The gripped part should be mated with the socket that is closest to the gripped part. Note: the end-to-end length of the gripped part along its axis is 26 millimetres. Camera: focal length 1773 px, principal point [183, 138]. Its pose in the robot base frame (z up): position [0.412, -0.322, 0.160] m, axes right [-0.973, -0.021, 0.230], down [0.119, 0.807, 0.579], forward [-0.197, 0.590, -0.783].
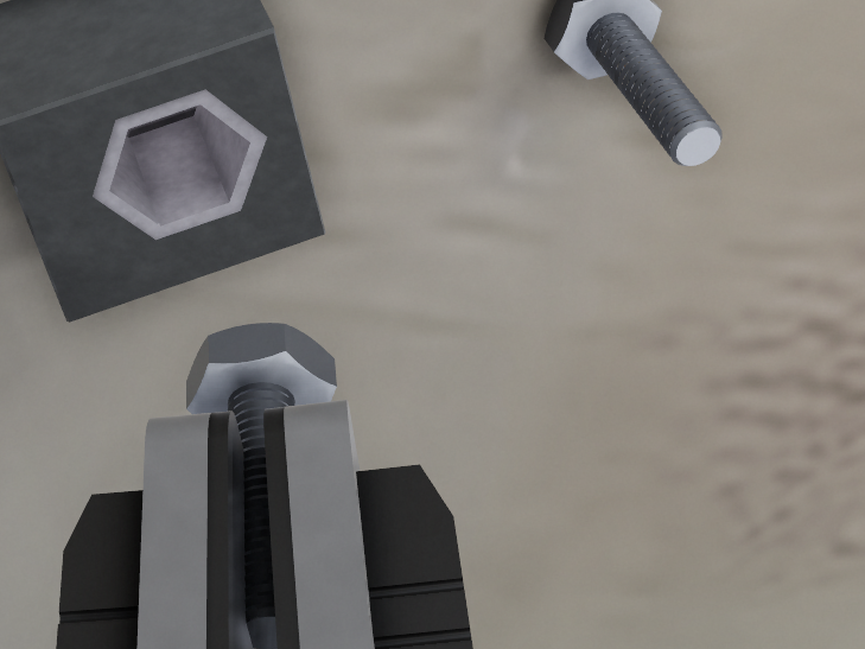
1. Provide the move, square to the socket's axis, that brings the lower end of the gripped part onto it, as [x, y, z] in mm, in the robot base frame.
[0.2, 0.3, 0.0]
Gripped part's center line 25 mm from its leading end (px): [270, 616]
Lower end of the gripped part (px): [259, 365]
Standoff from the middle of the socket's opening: 30.2 mm
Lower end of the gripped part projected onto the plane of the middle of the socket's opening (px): [181, 163]
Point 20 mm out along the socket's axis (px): [229, 293]
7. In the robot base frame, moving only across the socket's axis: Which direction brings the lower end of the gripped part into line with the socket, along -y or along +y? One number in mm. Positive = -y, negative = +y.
-0.3
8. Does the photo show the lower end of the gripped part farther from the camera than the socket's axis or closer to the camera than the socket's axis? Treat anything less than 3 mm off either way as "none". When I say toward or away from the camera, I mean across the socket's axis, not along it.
none
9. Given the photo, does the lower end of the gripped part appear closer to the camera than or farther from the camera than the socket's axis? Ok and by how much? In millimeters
Closer, 0.3 mm
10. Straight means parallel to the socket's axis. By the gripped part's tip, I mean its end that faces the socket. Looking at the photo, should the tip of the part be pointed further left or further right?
It should be pointed further left.
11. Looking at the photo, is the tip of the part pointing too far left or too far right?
It's pointing too far right.
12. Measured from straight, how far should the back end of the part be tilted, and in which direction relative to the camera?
4°, toward the camera
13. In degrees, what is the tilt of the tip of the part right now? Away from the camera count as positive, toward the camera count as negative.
-4°
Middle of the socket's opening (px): [180, 166]
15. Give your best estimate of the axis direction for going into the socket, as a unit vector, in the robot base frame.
[0.00, 0.00, -1.00]
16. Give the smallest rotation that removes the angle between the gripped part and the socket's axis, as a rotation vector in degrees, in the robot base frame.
[8, -13, 0]
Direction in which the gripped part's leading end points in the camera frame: [0.00, -0.70, 0.72]
